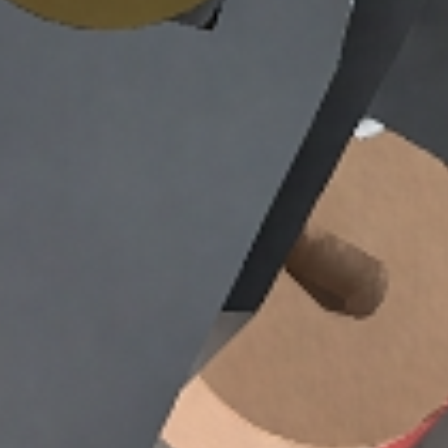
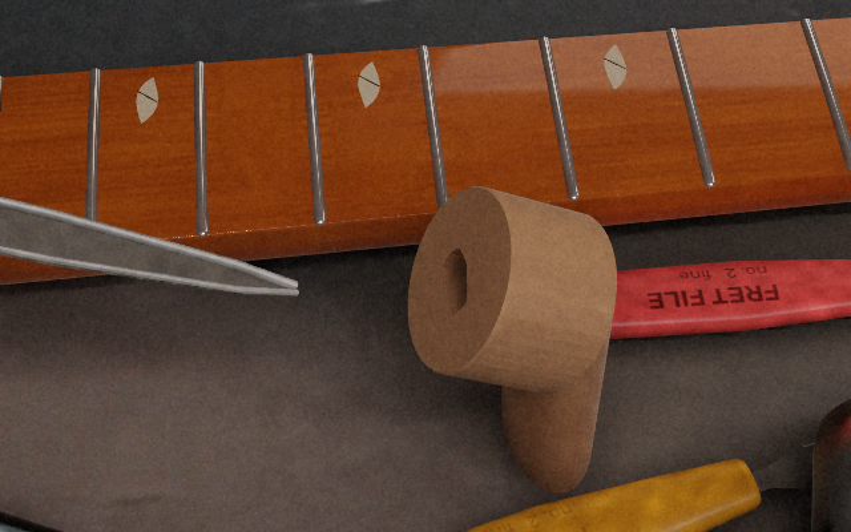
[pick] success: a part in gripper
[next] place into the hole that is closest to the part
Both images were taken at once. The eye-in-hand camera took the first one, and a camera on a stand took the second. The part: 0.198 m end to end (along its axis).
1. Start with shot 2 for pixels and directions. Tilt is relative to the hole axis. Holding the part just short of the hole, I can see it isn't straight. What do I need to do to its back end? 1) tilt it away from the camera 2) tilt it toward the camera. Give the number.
1
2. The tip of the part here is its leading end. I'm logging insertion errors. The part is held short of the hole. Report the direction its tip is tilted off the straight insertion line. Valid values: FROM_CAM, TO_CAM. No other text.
FROM_CAM
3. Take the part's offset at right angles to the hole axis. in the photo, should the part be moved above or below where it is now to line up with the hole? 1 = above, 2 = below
1
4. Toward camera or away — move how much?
4.0 mm away from the camera.
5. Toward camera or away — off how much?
4.0 mm toward the camera.
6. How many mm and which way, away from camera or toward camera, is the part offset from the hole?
4.0 mm toward the camera.
